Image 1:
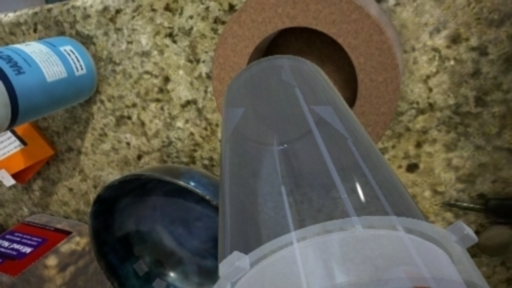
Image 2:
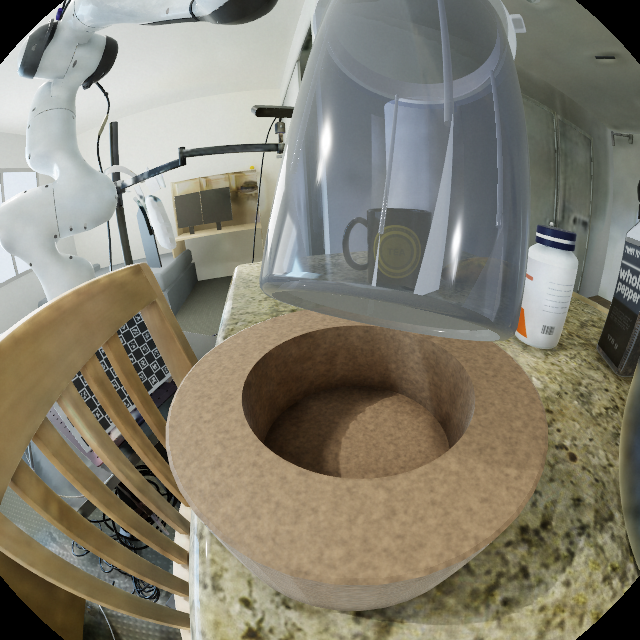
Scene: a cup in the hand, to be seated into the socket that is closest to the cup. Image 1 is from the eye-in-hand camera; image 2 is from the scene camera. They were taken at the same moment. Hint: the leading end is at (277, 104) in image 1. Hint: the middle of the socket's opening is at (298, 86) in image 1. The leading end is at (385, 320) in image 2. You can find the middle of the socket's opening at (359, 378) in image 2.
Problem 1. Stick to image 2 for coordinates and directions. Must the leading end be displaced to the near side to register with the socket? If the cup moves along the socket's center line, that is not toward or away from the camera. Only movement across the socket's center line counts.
No
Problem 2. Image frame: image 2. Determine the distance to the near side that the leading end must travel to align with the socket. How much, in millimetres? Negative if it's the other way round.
-6
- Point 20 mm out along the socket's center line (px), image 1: (290, 94)
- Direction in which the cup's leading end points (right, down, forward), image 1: [-0.13, -0.63, 0.77]
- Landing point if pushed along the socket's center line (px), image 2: (380, 389)
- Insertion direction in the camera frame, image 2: [0.06, 0.90, 0.43]
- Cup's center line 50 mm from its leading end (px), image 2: (407, 170)
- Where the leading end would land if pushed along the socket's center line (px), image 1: (288, 93)
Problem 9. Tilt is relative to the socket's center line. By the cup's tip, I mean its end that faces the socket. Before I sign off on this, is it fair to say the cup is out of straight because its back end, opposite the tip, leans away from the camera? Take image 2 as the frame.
Yes
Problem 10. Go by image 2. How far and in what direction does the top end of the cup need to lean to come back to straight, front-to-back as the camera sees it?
30° toward the camera
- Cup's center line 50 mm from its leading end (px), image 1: (292, 154)
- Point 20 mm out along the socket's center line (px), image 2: (360, 326)
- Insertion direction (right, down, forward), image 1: [0.35, -0.37, 0.86]
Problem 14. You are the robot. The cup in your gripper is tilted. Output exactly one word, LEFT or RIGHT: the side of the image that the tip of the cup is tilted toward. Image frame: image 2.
LEFT
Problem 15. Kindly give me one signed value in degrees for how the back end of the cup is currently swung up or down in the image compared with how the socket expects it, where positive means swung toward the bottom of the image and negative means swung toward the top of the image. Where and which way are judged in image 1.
+16°
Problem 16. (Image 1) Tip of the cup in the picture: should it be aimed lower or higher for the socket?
lower
